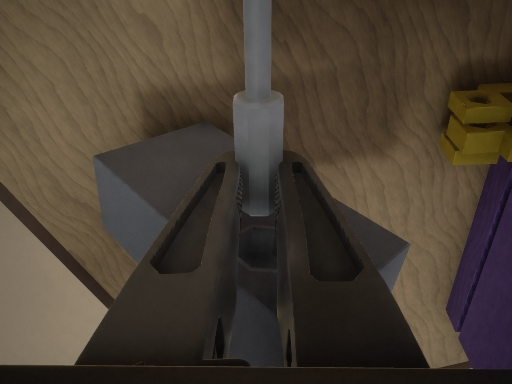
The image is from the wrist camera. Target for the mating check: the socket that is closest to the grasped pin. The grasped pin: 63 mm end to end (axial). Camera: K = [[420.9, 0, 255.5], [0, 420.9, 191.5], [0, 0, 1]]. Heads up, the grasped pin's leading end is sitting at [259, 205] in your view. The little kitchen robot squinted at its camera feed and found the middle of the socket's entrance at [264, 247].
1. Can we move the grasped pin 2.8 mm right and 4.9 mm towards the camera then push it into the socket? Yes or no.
No. Tilt the grasped pin's tail end 6 degrees right, pivoting on its leading end. Then make that move, and guide it straight in.
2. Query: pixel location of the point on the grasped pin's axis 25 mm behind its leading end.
[258, 122]
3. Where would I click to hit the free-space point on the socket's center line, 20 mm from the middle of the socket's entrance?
[272, 189]
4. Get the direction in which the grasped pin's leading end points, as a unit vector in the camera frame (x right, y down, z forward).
[0.01, 0.84, 0.54]
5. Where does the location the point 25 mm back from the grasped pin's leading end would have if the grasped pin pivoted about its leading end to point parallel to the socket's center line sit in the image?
[269, 124]
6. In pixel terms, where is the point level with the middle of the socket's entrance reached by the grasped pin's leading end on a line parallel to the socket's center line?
[256, 234]
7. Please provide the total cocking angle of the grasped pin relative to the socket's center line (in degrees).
7
